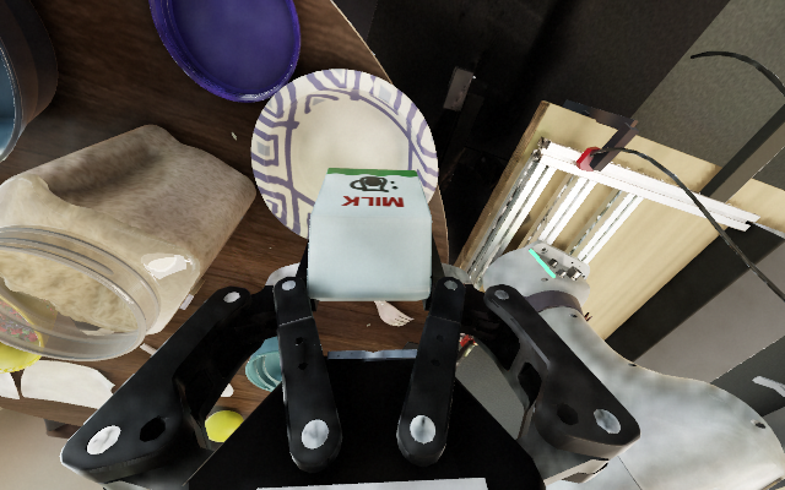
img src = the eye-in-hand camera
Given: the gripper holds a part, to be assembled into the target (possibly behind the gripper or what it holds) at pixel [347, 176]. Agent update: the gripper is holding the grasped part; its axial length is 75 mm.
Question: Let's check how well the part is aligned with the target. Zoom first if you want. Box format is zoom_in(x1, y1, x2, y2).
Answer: zoom_in(250, 0, 620, 370)
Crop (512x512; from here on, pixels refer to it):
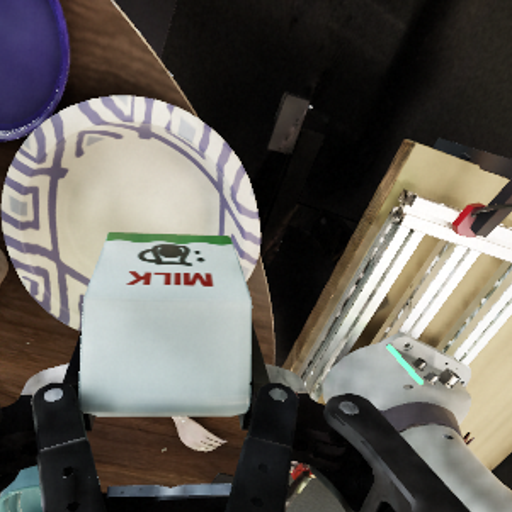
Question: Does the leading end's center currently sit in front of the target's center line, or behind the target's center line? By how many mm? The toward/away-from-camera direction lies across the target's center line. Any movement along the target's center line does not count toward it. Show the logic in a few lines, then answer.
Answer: Leading end at (169, 286), target at (134, 243)
Gap along the axis ≈ 70.7 mm
Pushed straight in, it lands at (169, 230)
Its miss has a component of 17.8 px toward the viewer
Scale that way ≈ 1.61 px/mm
Offset = 17.8 / 1.61 = 11.1 mm
Answer: in front, 11.1 mm
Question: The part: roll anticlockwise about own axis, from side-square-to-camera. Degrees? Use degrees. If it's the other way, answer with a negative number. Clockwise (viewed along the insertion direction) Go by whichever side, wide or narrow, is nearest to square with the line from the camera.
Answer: -1
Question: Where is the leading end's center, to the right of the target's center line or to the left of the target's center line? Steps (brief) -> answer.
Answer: Leading end at (169, 286), target at (134, 243)
Gap along the axis ≈ 70.7 mm
Pushed straight in, it lands at (169, 230)
Its miss has a component of 33.5 px to the right
Scale that way ≈ 1.7 px/mm
Offset = 33.5 / 1.7 = 19.7 mm
Answer: right
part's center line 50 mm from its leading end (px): (168, 354)
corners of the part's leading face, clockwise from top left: (108, 230), (230, 235), (219, 333), (115, 331)
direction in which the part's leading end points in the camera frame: [-0.05, -0.58, 0.81]
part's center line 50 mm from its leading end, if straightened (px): (169, 353)
